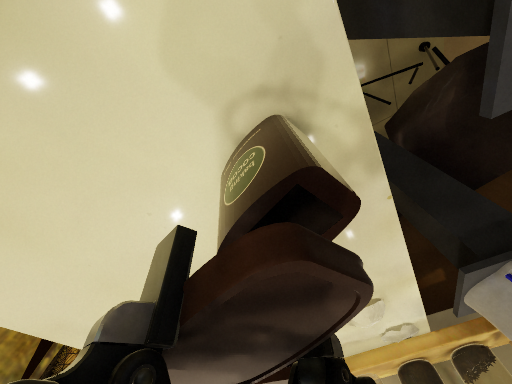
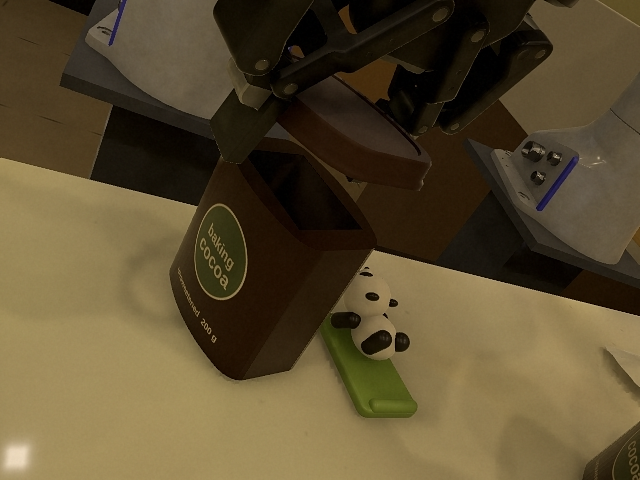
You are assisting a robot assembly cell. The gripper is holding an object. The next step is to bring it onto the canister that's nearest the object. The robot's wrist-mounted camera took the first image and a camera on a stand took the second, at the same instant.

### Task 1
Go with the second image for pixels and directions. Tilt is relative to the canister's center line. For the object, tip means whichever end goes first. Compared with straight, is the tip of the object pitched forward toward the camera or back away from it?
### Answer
The tip is pitched forward toward the camera.
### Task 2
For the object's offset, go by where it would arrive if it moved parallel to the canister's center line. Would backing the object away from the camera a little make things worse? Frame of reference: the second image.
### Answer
No
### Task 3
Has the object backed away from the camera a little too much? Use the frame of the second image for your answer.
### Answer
No
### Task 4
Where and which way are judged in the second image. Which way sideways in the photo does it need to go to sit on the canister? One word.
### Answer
right
